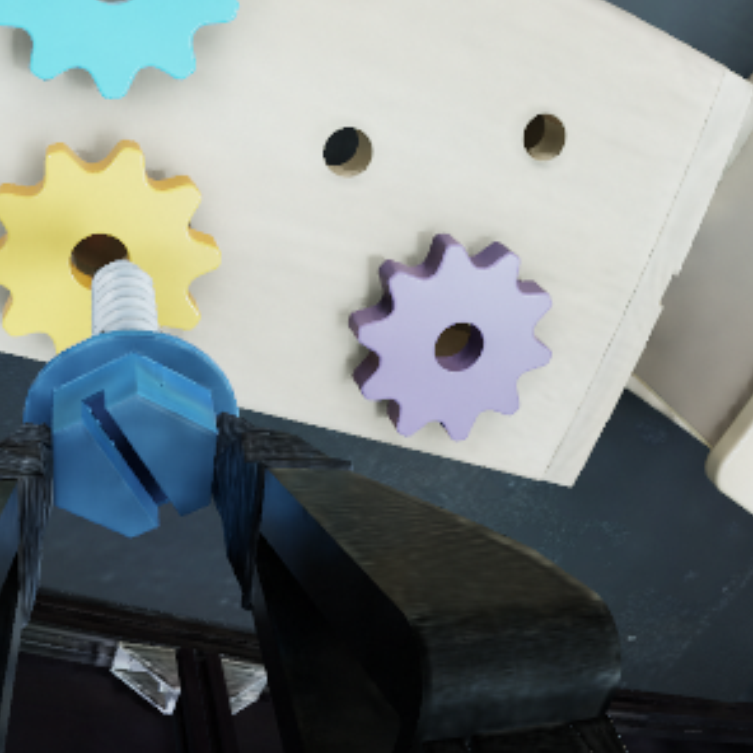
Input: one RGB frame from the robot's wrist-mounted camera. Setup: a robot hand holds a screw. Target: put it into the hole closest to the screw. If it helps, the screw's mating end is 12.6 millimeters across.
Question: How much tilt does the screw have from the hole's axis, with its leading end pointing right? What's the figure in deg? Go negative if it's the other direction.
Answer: +3
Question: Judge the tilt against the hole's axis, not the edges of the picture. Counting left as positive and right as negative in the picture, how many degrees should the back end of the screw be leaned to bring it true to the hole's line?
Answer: -3°
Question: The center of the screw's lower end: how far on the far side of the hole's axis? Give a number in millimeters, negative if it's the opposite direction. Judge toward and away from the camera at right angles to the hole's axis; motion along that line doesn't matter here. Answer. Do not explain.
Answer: -1.7
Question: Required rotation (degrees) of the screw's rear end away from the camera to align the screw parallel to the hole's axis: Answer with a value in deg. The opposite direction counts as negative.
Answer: -7
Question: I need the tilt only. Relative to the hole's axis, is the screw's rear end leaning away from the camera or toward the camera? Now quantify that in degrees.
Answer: away, 7°
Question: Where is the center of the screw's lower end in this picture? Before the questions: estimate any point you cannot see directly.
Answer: [118, 284]
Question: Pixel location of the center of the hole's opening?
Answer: [100, 262]
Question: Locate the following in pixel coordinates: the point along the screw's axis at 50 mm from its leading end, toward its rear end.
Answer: [127, 434]
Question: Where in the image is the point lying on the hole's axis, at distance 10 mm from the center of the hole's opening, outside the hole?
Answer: [101, 278]
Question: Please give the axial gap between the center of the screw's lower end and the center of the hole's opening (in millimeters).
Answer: 19.5 mm
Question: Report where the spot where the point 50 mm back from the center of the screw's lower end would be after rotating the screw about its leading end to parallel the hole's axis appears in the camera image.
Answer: [137, 399]
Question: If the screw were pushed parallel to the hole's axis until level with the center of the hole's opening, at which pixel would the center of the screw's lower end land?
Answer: [113, 253]
